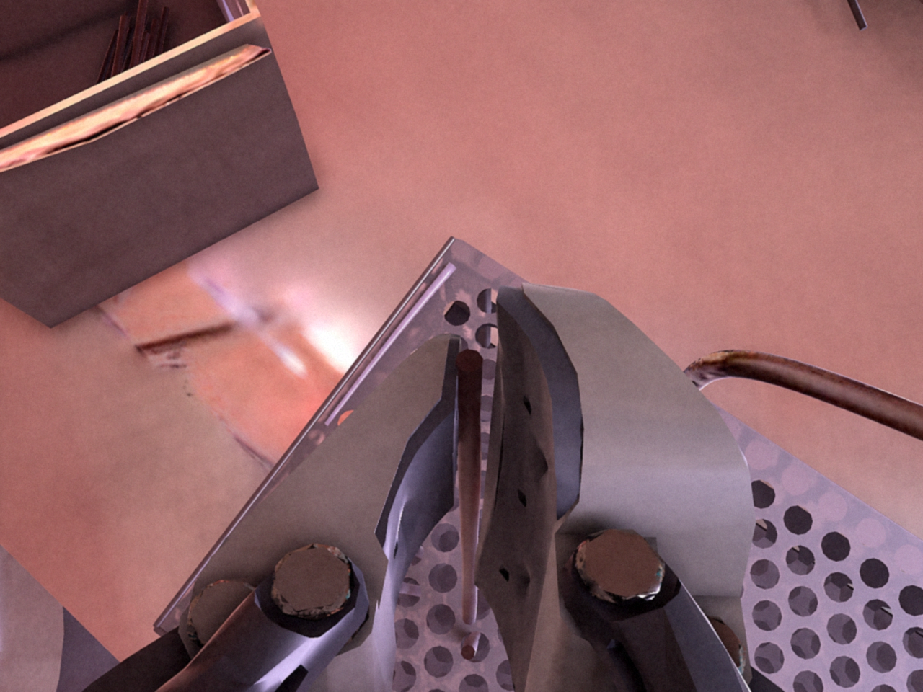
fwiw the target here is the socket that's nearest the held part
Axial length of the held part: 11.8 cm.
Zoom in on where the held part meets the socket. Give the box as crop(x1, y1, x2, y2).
crop(420, 580, 520, 680)
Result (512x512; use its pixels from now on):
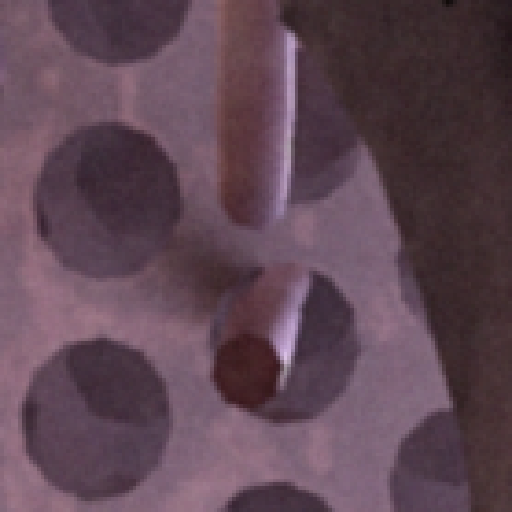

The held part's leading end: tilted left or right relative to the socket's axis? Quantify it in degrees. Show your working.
Leading end at (253, 195)
20 mm back along its center line: (253, 66)
If it were straight, that would be at (244, 217)
The difference has a component of 9.2 px right
At about 22.65 px/mm, that's 9.2 / 22.65 = 0.4 mm
Its rear end leans asin(0.4 / 20) = 1° that way, so its leading end points left
So: Left, 1°

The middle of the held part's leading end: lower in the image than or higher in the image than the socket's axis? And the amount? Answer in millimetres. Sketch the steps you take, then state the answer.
Leading end at (253, 195), socket at (294, 127)
Gap along the axis ≈ 24.5 mm
Pushed straight in, it lands at (263, 174)
Its miss has a component of 47.1 px down in the image
Scale that way ≈ 19.59 px/mm
Offset = 47.1 / 19.59 = 2.4 mm
So: Lower, 2.4 mm

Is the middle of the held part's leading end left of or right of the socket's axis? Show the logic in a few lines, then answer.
Leading end at (253, 195), socket at (294, 127)
Gap along the axis ≈ 24.5 mm
Pushed straight in, it lands at (263, 174)
Its miss has a component of 31.4 px left
Scale that way ≈ 18.58 px/mm
Offset = 31.4 / 18.58 = 1.7 mm
So: Left

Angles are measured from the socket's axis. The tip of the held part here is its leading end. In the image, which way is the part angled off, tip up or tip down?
Tip down

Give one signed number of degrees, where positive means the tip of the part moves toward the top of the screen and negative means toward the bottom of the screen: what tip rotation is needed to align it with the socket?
18
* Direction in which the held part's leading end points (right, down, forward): [0.01, 0.55, 0.83]
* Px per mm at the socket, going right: 18.6
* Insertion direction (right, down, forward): [0.03, 0.26, 0.96]
